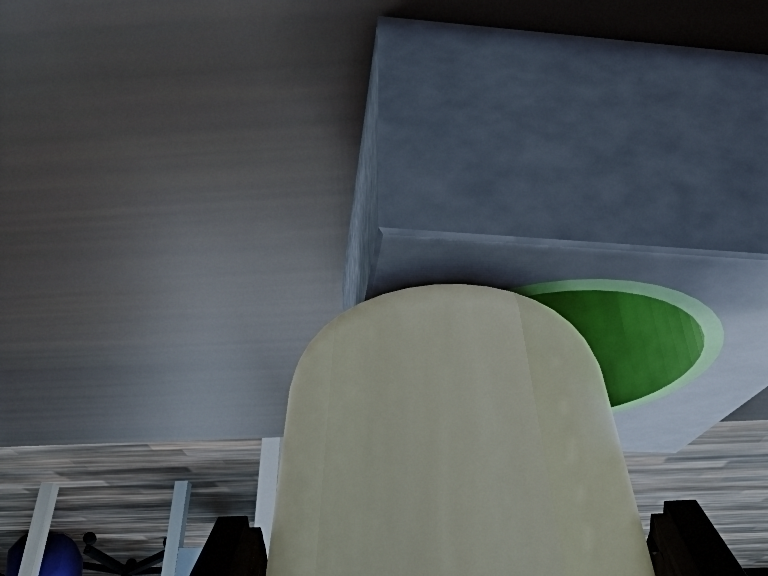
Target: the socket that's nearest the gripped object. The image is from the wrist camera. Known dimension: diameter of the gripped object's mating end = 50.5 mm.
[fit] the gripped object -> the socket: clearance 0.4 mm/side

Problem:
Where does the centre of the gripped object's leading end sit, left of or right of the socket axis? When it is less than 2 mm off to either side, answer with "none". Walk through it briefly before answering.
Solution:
Leading end at (443, 385), socket at (554, 364)
Gap along the axis ≈ 7.9 mm
Pushed straight in, it lands at (441, 343)
Its miss has a component of 110.4 px left
Scale that way ≈ 5.68 px/mm
Offset = 110.4 / 5.68 = 19.4 mm
=> left

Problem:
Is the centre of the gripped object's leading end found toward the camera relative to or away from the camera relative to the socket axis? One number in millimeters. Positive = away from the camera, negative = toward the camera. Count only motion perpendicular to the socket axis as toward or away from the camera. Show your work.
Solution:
Leading end at (443, 385), socket at (554, 364)
Gap along the axis ≈ 7.9 mm
Pushed straight in, it lands at (441, 343)
Its miss has a component of 30.2 px toward the camera
Scale that way ≈ 2.51 px/mm
Offset = 30.2 / 2.51 = 12.0 mm
=> -12.0

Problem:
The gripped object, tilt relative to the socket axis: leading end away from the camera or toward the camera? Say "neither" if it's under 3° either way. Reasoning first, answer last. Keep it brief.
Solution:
If it were straight, the gripped object would be seen about 66° from end-on
It's seen about 52° from end-on
Its back end leans 66 - 52 = 14° toward the camera, so its leading end points away from the camera
=> away

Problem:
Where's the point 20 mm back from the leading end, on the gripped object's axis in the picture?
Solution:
(450, 493)

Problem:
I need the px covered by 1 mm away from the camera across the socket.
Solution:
2.4
